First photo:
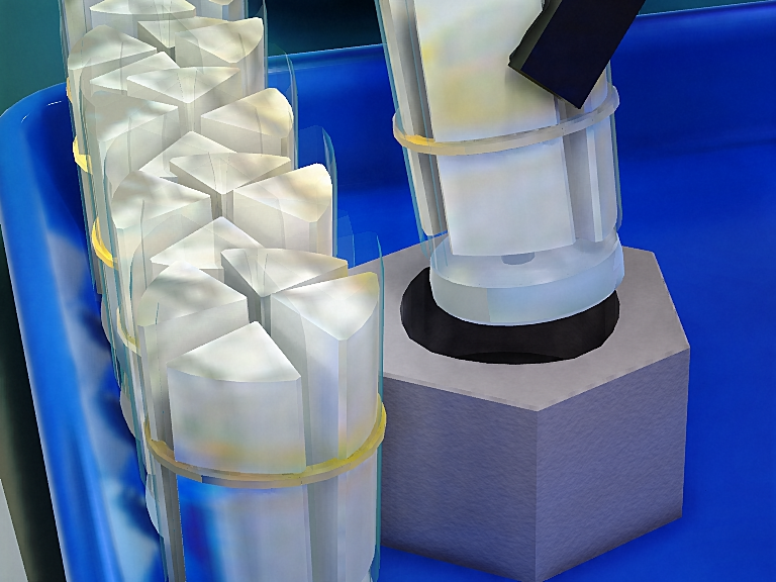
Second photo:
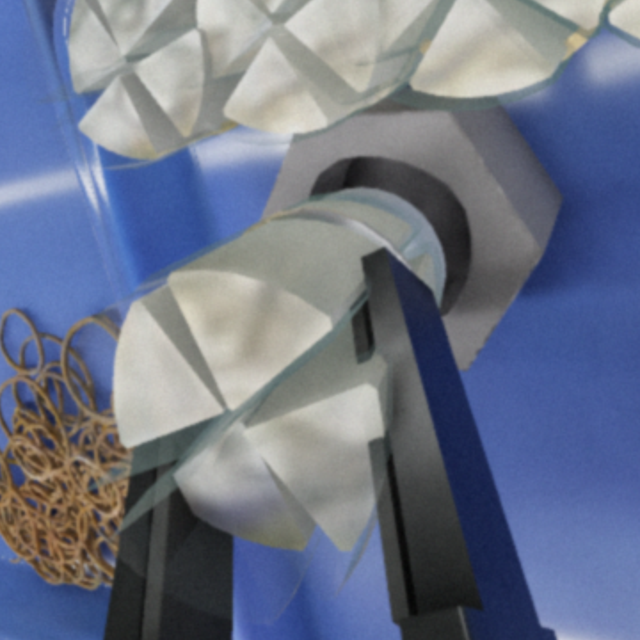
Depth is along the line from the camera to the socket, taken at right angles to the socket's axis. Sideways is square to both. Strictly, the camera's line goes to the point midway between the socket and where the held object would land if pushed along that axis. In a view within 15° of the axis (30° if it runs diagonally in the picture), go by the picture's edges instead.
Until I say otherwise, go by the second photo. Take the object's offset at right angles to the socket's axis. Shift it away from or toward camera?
Toward

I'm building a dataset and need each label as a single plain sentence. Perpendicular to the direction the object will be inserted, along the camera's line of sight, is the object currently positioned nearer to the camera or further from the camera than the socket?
It is positioned further from the camera.

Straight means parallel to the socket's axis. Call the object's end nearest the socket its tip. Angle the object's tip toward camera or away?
toward
